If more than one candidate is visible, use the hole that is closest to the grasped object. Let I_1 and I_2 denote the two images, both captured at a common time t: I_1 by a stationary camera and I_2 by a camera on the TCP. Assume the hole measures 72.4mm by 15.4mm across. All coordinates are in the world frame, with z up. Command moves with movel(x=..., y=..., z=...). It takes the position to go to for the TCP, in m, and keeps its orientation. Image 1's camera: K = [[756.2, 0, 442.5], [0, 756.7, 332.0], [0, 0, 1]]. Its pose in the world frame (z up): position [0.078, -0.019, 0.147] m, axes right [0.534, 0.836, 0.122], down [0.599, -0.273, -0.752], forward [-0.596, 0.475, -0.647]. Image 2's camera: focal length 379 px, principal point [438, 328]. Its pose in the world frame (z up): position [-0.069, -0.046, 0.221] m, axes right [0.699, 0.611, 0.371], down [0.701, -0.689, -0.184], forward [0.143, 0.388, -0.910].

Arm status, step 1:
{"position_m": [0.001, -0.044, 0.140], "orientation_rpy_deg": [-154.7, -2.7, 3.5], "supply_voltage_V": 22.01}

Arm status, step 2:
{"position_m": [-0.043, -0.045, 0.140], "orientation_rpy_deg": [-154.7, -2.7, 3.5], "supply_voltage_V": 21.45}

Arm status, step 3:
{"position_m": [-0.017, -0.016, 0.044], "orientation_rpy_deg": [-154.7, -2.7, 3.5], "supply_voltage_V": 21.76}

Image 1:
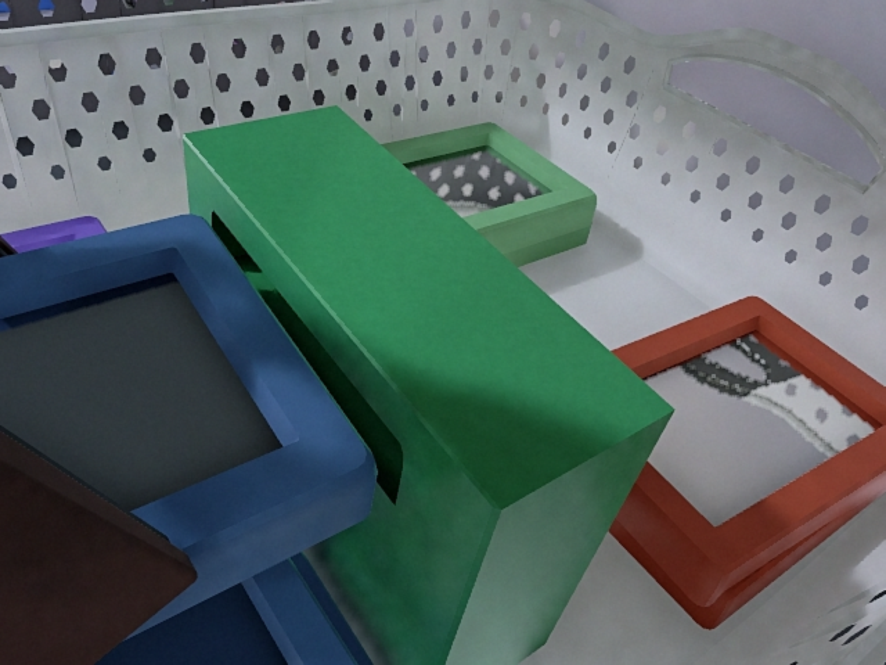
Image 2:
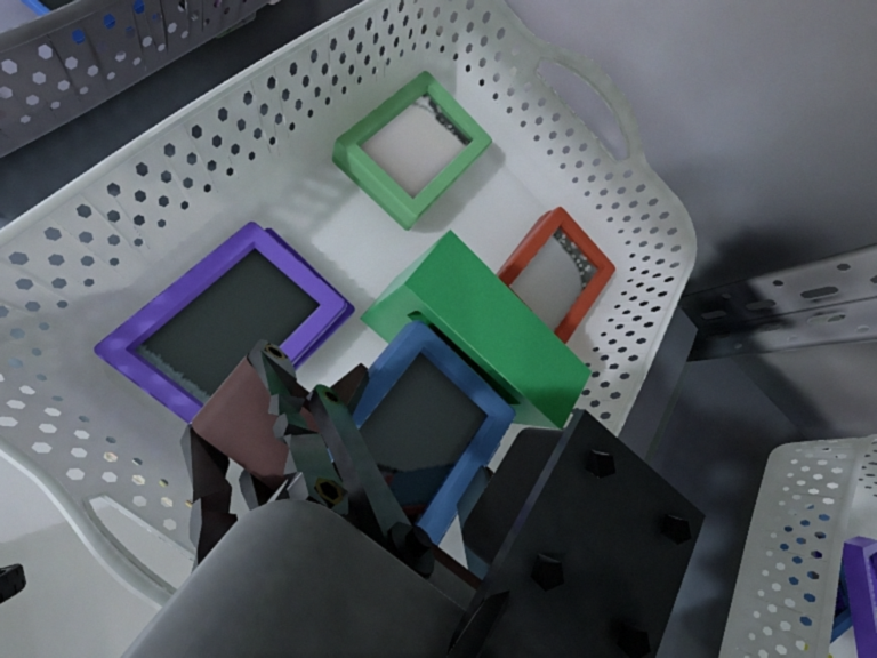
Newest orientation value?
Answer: [-154.7, -2.7, 3.5]

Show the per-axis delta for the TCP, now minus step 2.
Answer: [0.026, 0.029, -0.096]

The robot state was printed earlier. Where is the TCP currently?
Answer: [-0.017, -0.016, 0.044]
